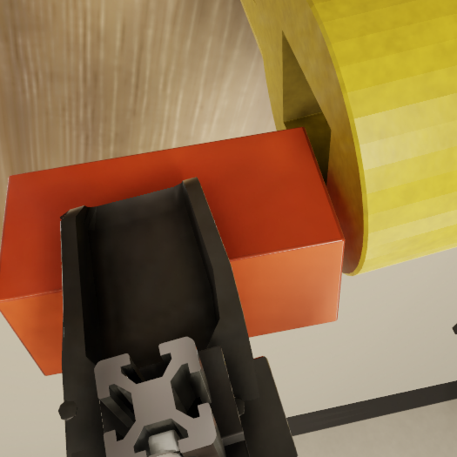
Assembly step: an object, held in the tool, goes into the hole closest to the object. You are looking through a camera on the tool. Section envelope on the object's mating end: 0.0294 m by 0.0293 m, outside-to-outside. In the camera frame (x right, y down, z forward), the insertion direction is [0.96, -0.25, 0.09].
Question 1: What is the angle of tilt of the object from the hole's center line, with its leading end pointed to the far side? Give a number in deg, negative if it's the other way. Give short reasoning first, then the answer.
Leading end at (321, 224)
50 mm back along its center line: (77, 267)
If it were straight, that would be at (80, 289)
The difference has a component of 2.2 px to the far side
At about 1.03 px/mm, that's 2.2 / 1.03 = 2.1 mm
Its rear end leans asin(2.1 / 50) = 2° that way, so its leading end points to the near side
=> -2
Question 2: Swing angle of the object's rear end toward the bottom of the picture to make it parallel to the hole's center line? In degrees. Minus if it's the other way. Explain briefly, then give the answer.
Leading end at (321, 224)
50 mm back along its center line: (77, 267)
If it were straight, that would be at (80, 289)
The difference has a component of 20.7 px toward the top of the picture
At about 5.06 px/mm, that's 20.7 / 5.06 = 4.1 mm
Its rear end leans asin(4.1 / 50) = 5° that way, so its leading end points toward the bottom of the picture
=> 5
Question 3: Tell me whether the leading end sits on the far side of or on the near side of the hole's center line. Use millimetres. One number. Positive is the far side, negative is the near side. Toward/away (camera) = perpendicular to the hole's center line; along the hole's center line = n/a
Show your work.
Leading end at (321, 224), hole at (303, 125)
Gap along the axis ≈ 3.5 mm
Pushed straight in, it lands at (337, 219)
Its miss has a component of 8.5 px to the near side
Scale that way ≈ 1.1 px/mm
Offset = 8.5 / 1.1 = 7.7 mm
=> -7.7
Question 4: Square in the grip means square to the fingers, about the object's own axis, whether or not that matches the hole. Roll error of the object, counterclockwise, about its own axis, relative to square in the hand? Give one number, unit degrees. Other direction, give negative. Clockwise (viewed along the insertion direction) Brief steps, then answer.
Across its leading end, its midline runs from (304, 172) to (341, 284)
Square in the fingers, that would run from (304, 165) to (340, 290)
So it's rolled about 10° counterclockwise
=> 10
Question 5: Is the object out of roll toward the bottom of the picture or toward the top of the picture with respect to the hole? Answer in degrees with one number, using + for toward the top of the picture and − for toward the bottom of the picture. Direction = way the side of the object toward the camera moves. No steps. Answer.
5
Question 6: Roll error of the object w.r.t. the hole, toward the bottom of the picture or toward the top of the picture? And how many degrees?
Up, 5 deg
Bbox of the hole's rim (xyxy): [281, 29, 331, 217]
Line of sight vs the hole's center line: 77 deg
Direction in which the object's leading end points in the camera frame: [0.98, -0.17, 0.05]
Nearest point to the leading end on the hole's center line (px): (288, 128)
